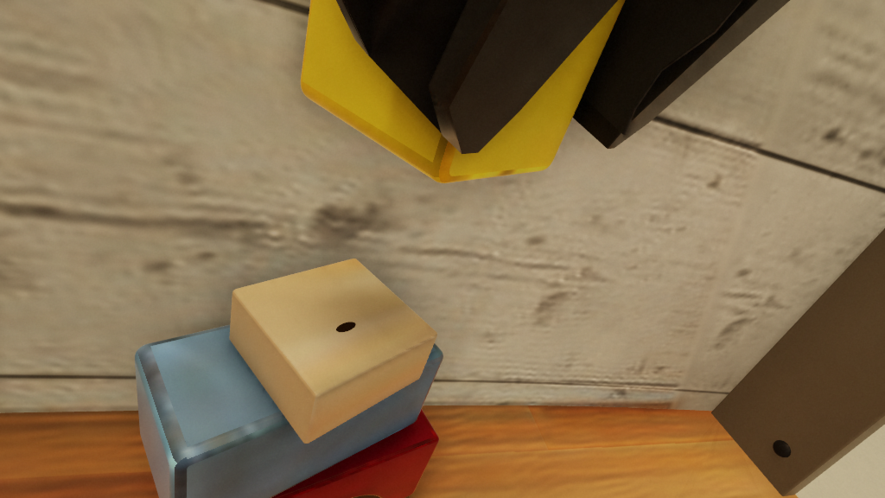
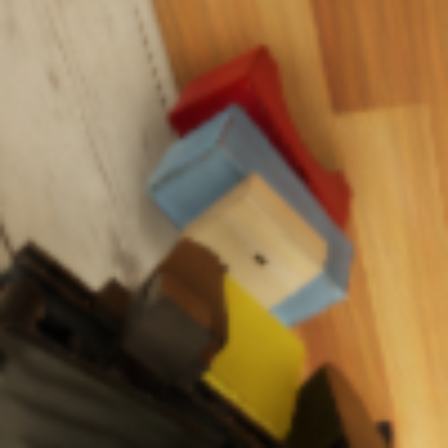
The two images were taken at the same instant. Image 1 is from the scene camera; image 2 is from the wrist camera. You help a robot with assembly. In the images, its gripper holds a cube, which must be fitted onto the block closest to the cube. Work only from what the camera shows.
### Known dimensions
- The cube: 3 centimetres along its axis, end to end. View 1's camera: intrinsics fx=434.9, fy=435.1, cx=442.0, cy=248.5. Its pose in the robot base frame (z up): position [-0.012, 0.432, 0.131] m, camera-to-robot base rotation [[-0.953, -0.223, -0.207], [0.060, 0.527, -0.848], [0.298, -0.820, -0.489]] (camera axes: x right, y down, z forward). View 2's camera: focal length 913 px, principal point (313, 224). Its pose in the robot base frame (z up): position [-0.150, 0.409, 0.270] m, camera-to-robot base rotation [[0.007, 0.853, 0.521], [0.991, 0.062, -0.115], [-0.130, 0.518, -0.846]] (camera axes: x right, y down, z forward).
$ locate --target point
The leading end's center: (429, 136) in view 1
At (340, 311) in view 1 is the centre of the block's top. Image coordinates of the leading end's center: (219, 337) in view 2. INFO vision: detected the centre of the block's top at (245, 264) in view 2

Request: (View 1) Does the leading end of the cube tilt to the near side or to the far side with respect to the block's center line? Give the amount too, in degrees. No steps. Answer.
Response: near side, 1°
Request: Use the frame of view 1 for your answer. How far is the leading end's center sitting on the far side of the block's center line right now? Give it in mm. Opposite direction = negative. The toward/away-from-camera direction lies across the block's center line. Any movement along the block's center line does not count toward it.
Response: -2
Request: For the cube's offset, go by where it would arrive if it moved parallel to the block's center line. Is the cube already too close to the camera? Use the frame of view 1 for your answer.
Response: Yes
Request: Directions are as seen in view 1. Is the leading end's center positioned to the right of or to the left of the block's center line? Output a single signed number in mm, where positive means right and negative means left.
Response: +7
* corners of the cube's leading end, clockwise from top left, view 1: (295, 96), (425, 105), (549, 173), (436, 189)
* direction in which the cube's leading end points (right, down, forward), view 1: [-0.30, 0.83, 0.48]
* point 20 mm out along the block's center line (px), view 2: (229, 309)
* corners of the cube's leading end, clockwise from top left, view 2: (132, 329), (218, 262), (309, 345), (221, 405)
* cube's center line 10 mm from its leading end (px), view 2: (209, 366)
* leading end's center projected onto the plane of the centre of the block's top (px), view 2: (252, 243)
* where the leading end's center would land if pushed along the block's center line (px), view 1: (372, 325)
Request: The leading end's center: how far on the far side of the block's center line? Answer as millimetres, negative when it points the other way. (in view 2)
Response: -7
